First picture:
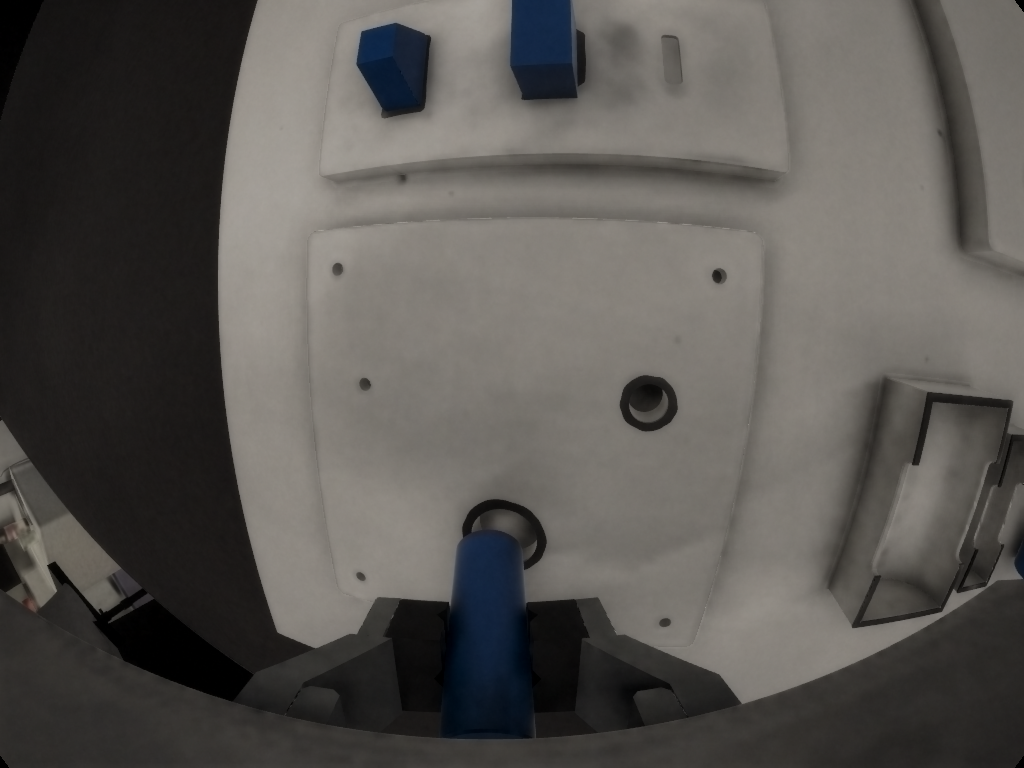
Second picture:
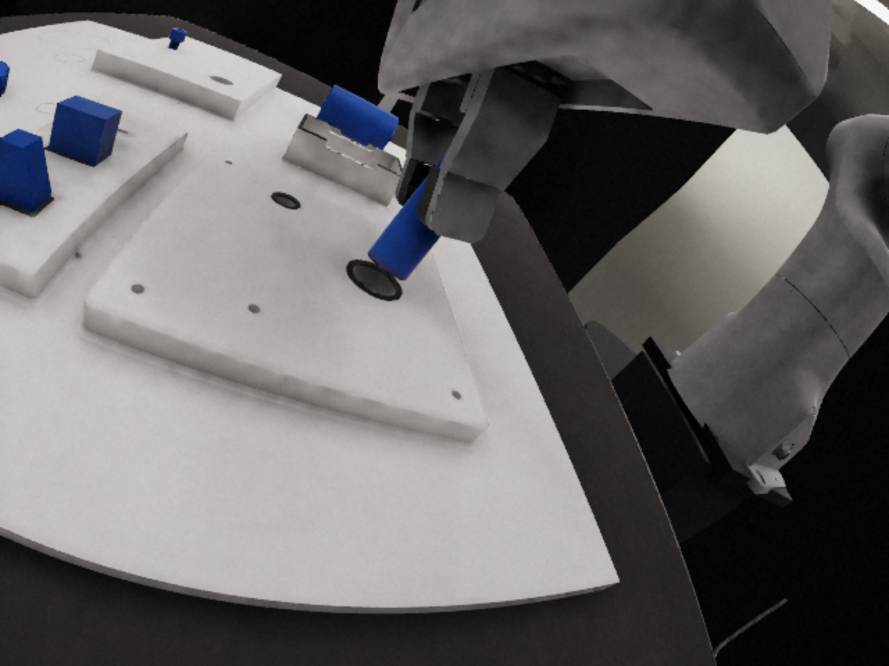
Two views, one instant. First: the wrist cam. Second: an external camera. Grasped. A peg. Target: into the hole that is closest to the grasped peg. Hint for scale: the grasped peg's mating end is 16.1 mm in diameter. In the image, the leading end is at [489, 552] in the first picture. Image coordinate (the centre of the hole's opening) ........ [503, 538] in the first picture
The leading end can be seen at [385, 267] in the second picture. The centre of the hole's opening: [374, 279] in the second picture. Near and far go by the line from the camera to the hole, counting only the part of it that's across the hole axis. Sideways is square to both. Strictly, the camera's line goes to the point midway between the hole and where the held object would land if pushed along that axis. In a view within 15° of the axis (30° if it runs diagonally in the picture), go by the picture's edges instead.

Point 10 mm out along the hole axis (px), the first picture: [494, 559]
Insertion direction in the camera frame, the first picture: [0.21, -0.19, 0.96]
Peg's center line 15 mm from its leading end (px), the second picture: [413, 231]
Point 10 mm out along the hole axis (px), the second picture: [388, 257]
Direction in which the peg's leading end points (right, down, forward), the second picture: [-0.62, 0.76, 0.19]
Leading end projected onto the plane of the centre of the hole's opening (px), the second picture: [376, 282]
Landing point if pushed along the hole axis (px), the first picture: [496, 538]
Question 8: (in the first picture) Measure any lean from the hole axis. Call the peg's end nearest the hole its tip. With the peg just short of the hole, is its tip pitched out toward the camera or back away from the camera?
Out toward the camera
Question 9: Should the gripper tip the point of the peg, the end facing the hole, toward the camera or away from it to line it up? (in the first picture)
Away from it
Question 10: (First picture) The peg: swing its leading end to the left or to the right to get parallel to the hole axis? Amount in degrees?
Right, 17°
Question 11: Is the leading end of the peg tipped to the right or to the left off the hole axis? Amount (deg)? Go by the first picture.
Left, 17°
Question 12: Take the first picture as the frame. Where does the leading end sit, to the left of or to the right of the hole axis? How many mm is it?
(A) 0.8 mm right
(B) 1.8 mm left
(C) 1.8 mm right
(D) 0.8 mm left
B
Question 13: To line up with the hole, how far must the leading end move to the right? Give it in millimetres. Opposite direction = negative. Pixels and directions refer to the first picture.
1.8
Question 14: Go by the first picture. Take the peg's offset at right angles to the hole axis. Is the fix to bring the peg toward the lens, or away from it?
Toward the lens, 1.0 mm.
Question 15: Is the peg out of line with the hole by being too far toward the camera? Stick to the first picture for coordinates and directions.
No
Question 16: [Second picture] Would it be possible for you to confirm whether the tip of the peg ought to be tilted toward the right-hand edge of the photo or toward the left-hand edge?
It ought to be tilted toward the right-hand edge.
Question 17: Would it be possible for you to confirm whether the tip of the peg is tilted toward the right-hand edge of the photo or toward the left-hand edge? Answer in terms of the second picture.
It is tilted toward the left-hand edge.
